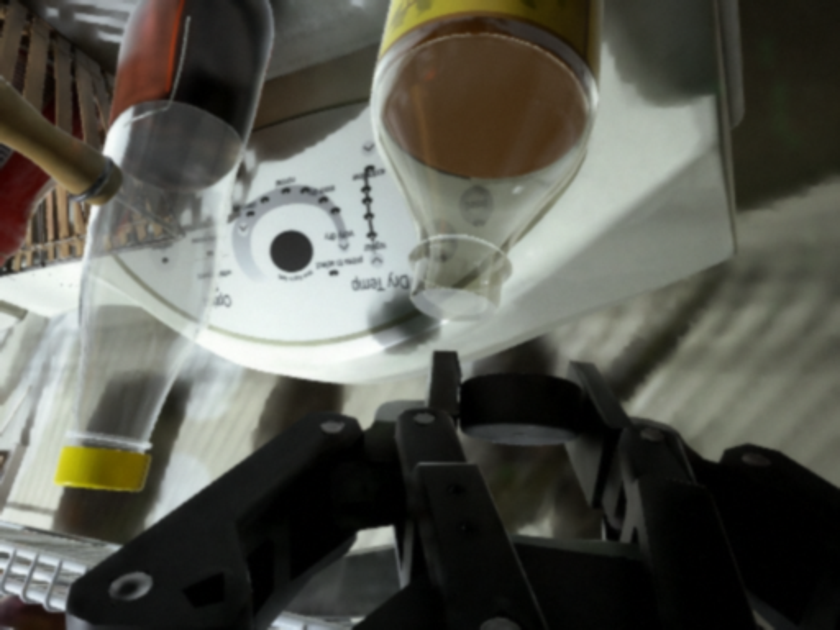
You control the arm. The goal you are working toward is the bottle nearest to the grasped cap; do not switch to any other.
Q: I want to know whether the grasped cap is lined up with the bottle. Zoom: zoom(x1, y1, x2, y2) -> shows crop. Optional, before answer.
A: zoom(330, 130, 710, 510)
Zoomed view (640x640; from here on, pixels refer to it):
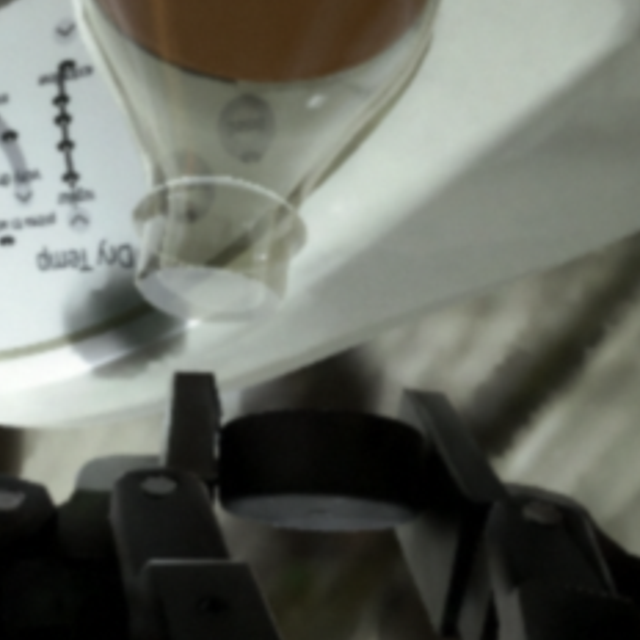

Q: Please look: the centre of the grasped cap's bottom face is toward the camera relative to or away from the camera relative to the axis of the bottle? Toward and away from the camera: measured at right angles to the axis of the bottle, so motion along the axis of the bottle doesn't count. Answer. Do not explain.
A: toward

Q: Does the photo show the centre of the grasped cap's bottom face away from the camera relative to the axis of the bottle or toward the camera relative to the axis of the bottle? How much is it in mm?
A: 2.9 mm toward

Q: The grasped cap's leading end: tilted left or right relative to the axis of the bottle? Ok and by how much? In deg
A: 4° left

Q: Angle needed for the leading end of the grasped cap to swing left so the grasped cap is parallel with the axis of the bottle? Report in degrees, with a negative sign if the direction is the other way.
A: -4

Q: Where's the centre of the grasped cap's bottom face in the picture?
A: [319, 436]

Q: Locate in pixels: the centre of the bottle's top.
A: [208, 297]

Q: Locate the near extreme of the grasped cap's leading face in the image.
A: [329, 407]

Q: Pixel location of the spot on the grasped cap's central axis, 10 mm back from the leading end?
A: [318, 502]

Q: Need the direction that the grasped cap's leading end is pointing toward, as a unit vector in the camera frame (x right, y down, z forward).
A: [0.08, -0.93, 0.36]

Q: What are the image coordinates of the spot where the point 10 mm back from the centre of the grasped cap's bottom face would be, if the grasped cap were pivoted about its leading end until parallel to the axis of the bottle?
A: [313, 501]

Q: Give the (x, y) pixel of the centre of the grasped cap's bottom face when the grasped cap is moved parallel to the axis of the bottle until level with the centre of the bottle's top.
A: [331, 303]

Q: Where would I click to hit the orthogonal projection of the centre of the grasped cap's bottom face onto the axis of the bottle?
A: [191, 424]

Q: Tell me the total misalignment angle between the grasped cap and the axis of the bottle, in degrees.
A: 4
